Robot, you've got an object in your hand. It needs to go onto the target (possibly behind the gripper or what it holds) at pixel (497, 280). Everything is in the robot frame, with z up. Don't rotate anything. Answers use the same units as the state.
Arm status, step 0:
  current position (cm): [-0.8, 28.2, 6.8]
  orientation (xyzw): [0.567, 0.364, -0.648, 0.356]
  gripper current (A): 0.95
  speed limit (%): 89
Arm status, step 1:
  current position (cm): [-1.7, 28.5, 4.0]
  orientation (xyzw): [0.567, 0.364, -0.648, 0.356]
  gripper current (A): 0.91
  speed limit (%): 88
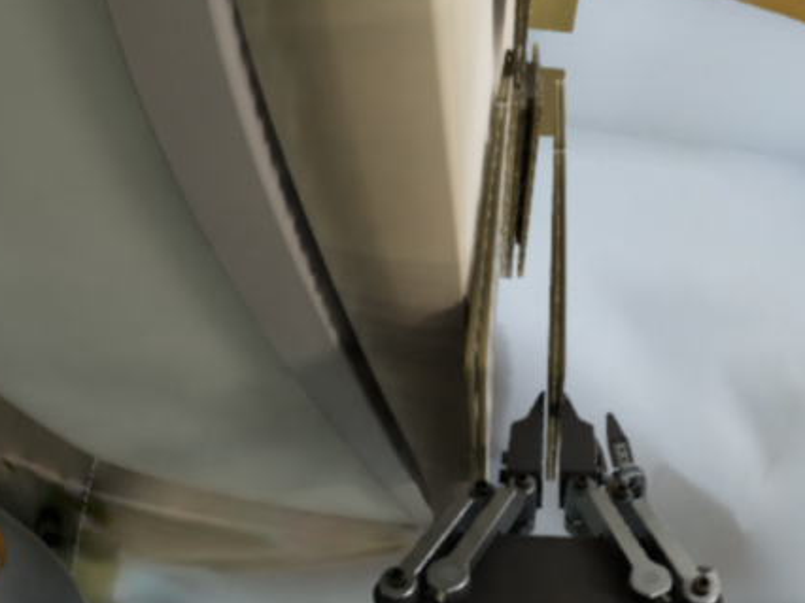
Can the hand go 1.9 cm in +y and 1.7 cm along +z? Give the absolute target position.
[-1.7, 30.4, 5.7]
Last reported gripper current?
0.91 A
